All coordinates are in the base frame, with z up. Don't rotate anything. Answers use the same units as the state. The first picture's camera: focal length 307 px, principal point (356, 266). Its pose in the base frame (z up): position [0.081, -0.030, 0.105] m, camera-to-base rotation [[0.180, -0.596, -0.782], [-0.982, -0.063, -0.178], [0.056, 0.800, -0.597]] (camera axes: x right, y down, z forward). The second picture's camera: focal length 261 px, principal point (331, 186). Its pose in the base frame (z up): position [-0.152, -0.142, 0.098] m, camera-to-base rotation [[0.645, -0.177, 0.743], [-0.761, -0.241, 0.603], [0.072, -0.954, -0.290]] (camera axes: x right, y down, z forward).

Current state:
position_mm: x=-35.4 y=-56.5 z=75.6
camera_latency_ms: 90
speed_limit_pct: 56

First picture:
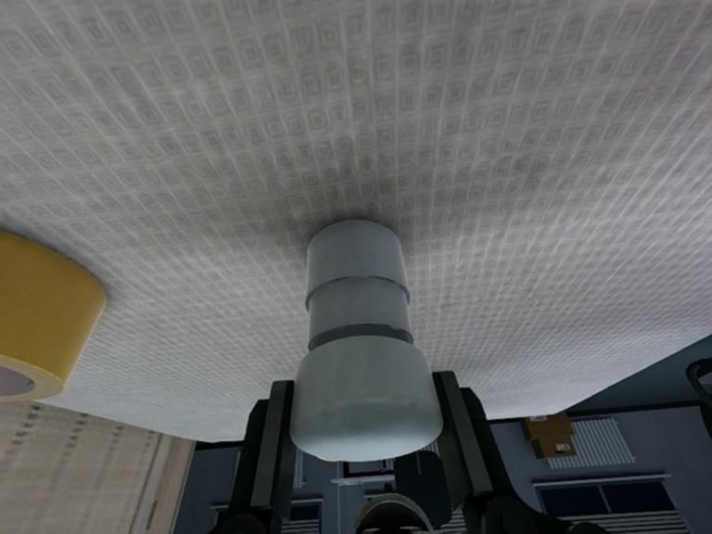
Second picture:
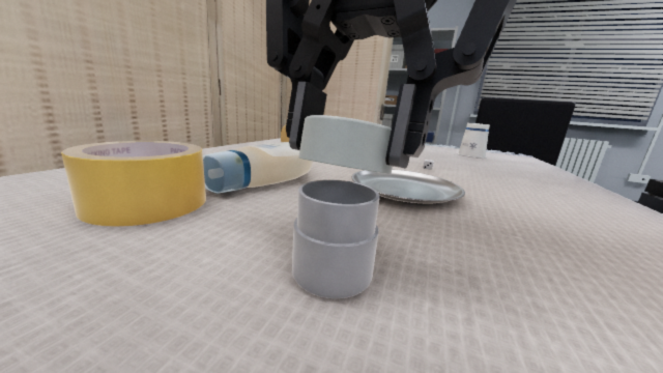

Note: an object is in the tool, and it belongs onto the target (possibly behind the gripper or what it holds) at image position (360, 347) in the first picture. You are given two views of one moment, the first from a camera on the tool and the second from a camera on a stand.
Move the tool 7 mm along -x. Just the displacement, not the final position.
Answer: x=-7.0 y=0.0 z=0.0
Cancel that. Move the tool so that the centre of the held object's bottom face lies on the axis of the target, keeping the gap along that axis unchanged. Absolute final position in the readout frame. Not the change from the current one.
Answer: x=-39.9 y=-57.5 z=75.6
